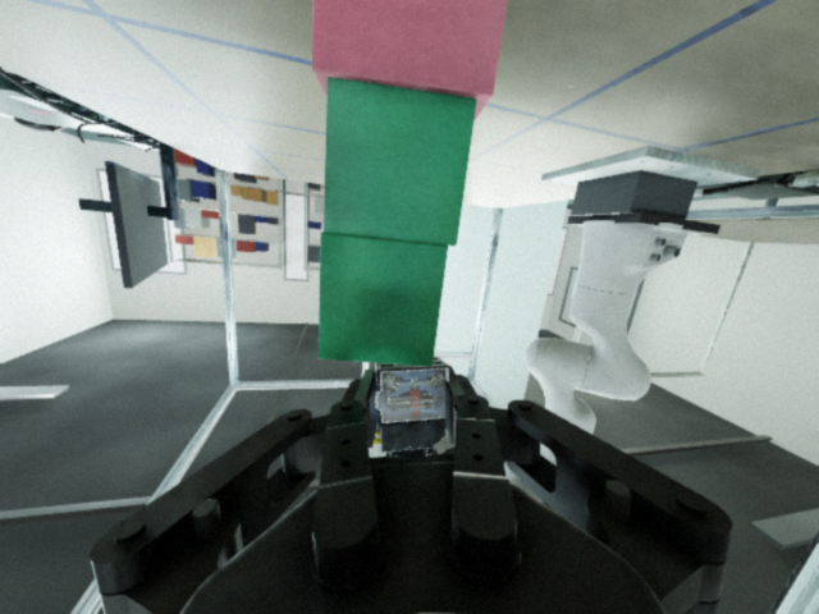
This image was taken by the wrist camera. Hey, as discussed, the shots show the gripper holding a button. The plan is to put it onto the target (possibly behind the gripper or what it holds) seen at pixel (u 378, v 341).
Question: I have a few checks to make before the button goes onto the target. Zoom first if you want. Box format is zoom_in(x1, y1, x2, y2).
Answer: zoom_in(240, 210, 620, 590)
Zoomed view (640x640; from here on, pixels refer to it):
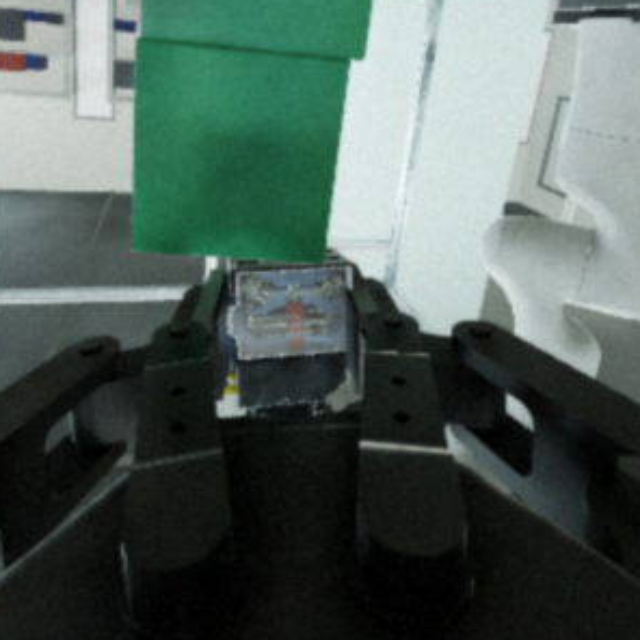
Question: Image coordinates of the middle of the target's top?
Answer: (233, 221)
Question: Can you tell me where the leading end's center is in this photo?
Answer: (287, 256)
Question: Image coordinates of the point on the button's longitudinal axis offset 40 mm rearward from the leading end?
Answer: (290, 389)
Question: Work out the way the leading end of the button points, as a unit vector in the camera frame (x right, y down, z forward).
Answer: [-0.02, -1.00, -0.01]
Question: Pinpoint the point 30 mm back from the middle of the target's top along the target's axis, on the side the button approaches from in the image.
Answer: (226, 312)
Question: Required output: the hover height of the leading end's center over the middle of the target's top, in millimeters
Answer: 9.2 mm
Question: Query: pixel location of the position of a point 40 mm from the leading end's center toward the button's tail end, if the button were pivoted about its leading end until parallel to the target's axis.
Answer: (275, 371)
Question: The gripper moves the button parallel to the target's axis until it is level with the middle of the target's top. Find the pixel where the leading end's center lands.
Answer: (290, 227)
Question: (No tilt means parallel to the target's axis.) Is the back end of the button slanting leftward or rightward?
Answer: It slants rightward.
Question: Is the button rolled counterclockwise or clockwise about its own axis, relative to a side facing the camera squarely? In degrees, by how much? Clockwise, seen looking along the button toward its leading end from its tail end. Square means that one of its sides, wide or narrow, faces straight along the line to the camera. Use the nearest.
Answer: clockwise, 8°
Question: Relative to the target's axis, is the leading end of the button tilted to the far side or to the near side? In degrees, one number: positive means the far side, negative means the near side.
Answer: 14
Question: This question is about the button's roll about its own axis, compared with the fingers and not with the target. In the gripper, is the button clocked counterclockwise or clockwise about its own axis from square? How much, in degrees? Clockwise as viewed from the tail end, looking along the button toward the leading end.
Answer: clockwise, 7°
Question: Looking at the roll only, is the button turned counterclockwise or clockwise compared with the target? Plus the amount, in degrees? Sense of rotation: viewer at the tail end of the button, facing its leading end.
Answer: clockwise, 4°
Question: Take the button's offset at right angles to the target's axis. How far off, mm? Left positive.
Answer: -16.9 mm
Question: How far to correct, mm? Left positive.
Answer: 16.9 mm
